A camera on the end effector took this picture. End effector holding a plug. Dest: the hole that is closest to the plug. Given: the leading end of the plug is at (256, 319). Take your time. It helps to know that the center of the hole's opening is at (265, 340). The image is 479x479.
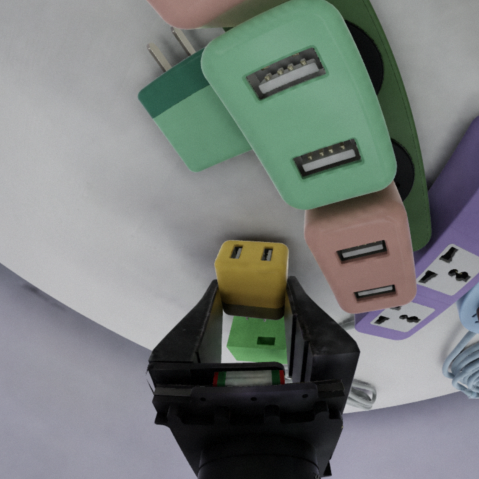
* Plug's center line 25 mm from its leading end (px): (254, 295)
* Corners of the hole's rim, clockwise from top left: (257, 336), (275, 337), (274, 345), (256, 344)
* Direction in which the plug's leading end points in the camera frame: [0.07, 0.72, 0.69]
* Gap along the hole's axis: 36 mm
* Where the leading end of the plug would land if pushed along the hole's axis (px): (265, 340)
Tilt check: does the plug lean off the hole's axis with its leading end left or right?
Left
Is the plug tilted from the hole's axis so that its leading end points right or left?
Left
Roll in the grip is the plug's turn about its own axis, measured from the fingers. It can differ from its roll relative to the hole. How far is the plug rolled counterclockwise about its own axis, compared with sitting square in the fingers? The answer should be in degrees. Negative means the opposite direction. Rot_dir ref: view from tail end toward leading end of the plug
-11
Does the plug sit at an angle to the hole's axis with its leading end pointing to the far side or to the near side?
Near side
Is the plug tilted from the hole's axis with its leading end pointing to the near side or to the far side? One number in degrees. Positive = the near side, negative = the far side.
3
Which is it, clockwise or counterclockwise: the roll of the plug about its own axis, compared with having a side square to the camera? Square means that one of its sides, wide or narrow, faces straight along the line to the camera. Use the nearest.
Clockwise
